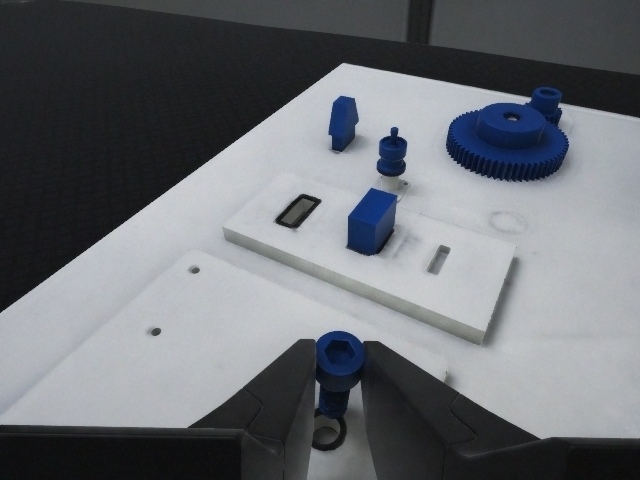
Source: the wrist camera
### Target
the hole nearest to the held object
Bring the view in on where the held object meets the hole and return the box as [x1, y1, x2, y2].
[250, 320, 400, 470]
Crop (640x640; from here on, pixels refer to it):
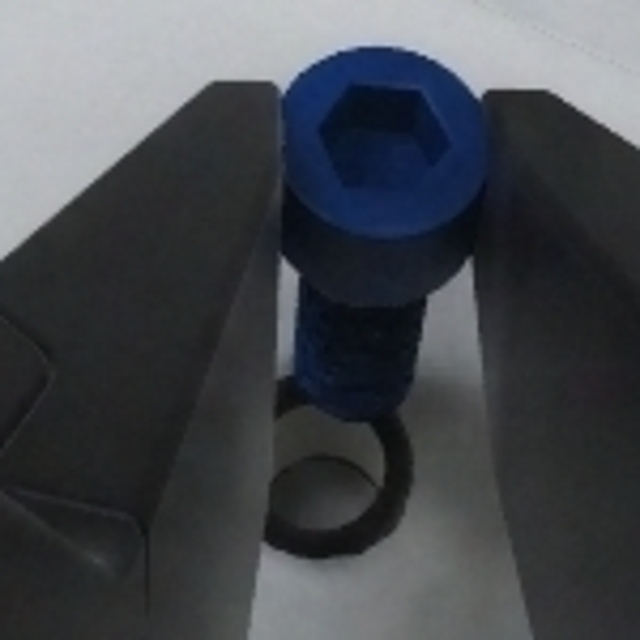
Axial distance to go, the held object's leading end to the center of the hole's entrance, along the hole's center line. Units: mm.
5 mm
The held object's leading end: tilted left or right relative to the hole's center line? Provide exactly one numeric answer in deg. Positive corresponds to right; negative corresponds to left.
-4
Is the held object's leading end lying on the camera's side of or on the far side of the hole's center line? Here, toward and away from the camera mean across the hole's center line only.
far side
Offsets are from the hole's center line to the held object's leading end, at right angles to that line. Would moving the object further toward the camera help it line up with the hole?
Yes
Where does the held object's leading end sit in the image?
[353, 366]
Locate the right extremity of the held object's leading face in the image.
[413, 366]
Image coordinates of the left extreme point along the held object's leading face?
[292, 367]
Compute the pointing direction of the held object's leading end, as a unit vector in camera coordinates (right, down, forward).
[-0.04, 0.73, 0.68]
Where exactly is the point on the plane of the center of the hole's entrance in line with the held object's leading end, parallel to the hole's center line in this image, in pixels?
[354, 403]
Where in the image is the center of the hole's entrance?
[319, 462]
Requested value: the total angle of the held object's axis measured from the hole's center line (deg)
4°
